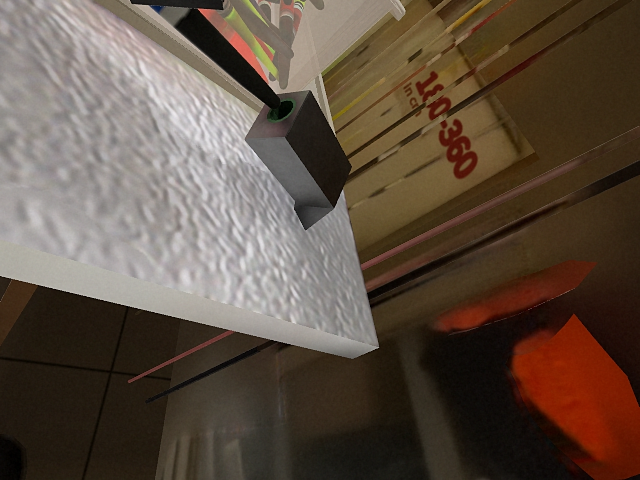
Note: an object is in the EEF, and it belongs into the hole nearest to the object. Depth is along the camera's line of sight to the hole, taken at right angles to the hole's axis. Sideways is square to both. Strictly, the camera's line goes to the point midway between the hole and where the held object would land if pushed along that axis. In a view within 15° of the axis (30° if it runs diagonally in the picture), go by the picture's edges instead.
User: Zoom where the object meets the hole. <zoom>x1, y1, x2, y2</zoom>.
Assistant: <zoom>180, 20, 320, 160</zoom>
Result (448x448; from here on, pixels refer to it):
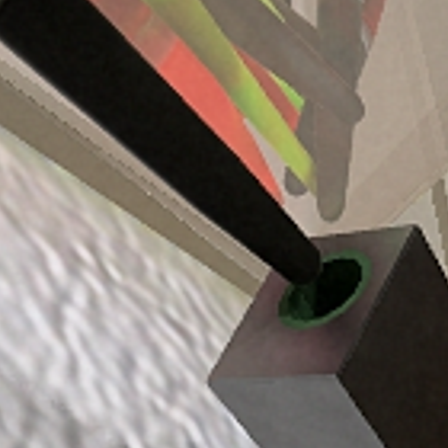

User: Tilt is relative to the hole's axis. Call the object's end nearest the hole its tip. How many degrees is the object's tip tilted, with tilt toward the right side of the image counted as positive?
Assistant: 13°

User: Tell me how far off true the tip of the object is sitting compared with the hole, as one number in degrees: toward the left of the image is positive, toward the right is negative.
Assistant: -13°

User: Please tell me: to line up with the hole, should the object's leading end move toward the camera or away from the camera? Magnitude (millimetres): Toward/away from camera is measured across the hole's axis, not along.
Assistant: Toward, 2.9 mm

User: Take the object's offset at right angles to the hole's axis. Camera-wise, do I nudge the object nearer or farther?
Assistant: nearer

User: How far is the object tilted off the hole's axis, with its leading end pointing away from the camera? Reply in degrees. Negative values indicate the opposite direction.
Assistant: -9

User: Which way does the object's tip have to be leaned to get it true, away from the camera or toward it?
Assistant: Away
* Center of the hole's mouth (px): (324, 289)
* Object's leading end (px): (313, 274)
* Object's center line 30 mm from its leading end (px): (110, 82)
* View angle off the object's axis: 70 degrees

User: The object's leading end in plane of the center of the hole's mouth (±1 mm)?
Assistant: Yes
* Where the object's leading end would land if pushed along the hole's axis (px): (316, 279)
